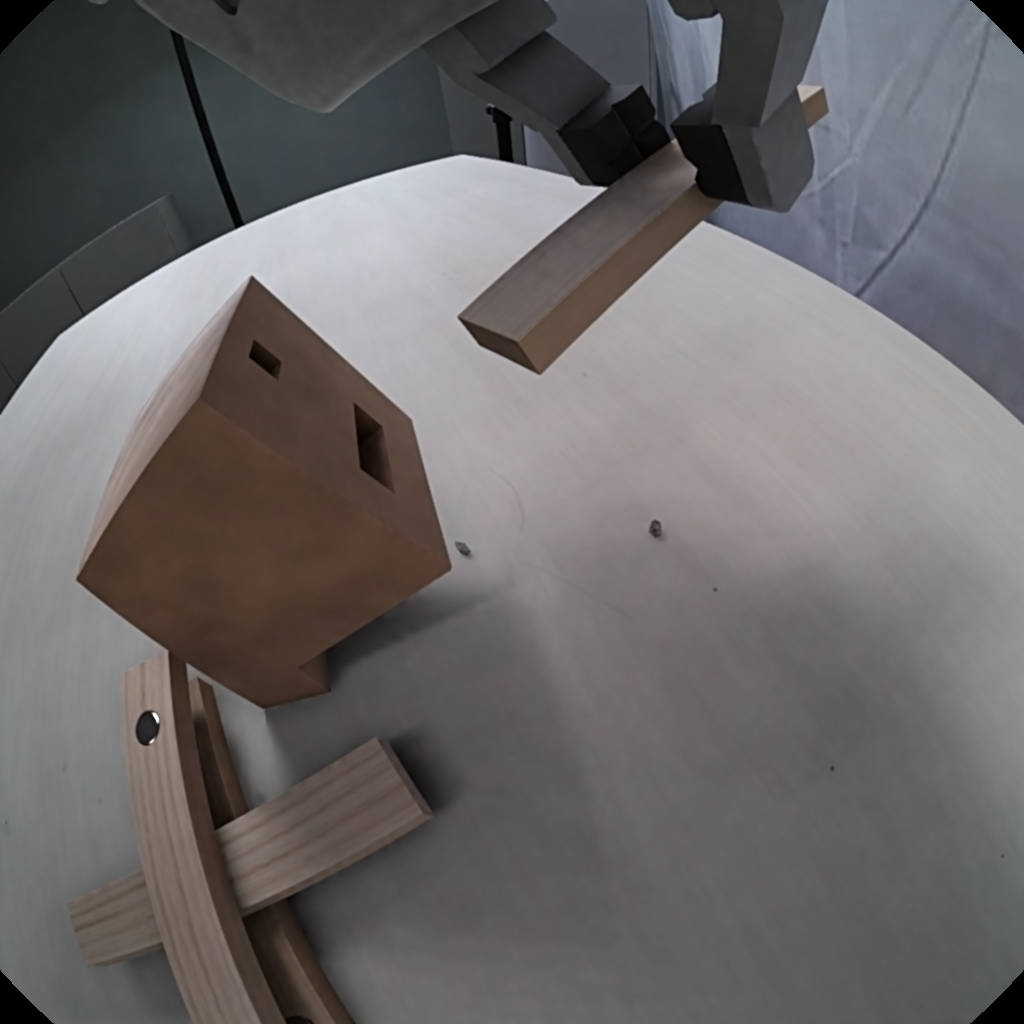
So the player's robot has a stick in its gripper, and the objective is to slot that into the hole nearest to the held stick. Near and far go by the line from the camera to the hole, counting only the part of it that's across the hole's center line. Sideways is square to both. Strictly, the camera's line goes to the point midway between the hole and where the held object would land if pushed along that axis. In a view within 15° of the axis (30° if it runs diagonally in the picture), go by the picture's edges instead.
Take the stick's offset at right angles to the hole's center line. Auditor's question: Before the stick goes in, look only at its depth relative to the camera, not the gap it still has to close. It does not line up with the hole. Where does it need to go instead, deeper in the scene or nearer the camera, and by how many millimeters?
Deeper in the scene, 3.8 mm
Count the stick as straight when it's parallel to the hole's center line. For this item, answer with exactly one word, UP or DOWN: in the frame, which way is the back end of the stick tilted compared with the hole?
UP
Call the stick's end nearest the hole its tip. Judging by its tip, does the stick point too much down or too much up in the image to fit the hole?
down
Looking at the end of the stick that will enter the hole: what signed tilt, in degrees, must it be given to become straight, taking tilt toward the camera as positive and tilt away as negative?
-16°
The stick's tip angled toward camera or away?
toward
